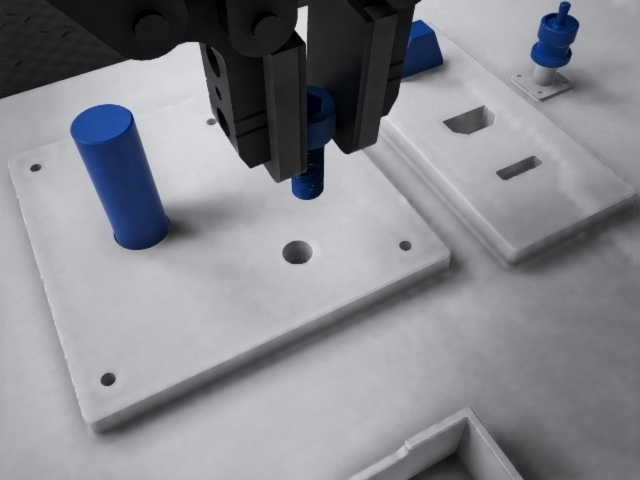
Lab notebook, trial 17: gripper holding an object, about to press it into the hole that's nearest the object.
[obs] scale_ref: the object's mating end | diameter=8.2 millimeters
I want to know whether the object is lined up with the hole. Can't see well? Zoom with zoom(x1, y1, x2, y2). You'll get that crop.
zoom(150, 10, 470, 330)
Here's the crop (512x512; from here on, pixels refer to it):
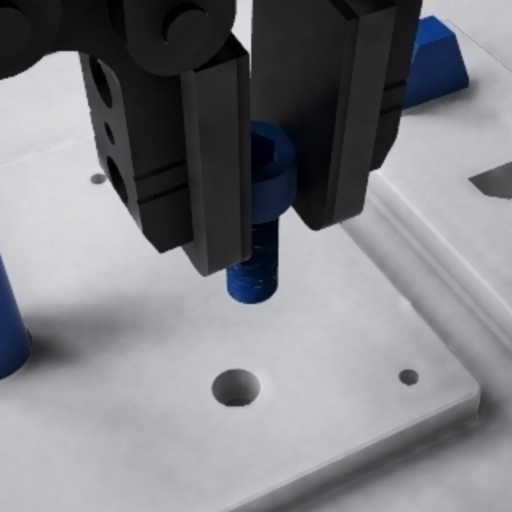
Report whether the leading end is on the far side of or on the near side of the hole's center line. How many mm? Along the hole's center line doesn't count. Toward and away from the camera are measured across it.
4 mm to the near side
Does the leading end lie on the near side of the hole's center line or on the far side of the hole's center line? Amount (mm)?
4 mm to the near side
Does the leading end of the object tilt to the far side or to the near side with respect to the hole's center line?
Far side
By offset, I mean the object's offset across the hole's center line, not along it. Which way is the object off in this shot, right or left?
It's off to the right.
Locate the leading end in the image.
(252, 284)
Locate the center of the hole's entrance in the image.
(236, 387)
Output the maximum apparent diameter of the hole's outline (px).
48
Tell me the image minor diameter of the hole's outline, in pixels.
37
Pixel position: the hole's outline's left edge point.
(212, 389)
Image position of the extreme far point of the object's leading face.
(250, 265)
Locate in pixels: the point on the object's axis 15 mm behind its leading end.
(251, 218)
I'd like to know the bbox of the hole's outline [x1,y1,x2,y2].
[212, 368, 260, 406]
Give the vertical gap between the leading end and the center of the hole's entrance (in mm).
30
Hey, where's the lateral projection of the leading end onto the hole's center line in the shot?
(225, 271)
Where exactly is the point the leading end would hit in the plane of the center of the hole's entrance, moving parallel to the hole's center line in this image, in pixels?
(259, 400)
